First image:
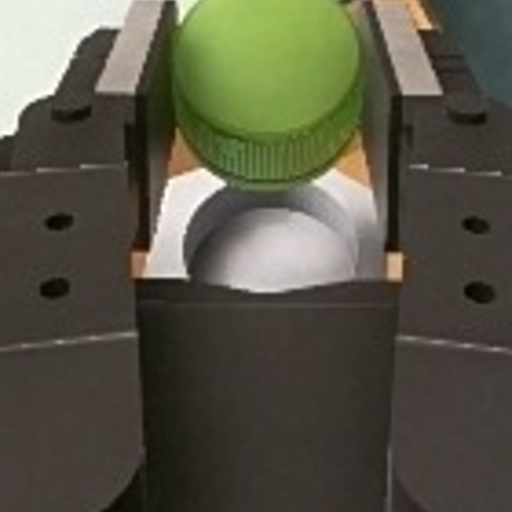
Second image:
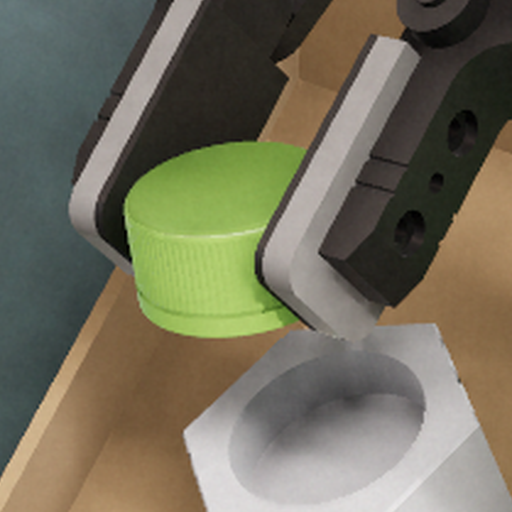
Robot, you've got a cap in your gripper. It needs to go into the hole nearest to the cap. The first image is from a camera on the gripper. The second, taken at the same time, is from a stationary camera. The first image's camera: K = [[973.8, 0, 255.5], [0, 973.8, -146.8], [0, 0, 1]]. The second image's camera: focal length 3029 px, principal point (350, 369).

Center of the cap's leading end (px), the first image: (268, 101)
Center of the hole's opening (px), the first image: (270, 243)
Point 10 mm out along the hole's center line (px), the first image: (269, 204)
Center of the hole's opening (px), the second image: (326, 426)
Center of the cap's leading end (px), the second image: (244, 284)
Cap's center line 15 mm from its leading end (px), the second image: (227, 190)
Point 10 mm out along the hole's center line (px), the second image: (304, 381)
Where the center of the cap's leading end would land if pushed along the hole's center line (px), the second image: (318, 435)
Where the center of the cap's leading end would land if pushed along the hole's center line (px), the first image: (271, 233)
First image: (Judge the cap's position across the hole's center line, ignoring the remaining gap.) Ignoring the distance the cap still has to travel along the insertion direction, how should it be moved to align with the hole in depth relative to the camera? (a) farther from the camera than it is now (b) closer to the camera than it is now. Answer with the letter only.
b
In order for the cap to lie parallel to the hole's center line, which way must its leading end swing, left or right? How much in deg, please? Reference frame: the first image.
0°
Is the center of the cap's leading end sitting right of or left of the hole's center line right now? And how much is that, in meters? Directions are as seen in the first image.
0.000 m
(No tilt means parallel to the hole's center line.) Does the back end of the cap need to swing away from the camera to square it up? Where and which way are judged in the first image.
Yes
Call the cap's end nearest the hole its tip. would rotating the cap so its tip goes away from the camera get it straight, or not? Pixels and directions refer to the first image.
no
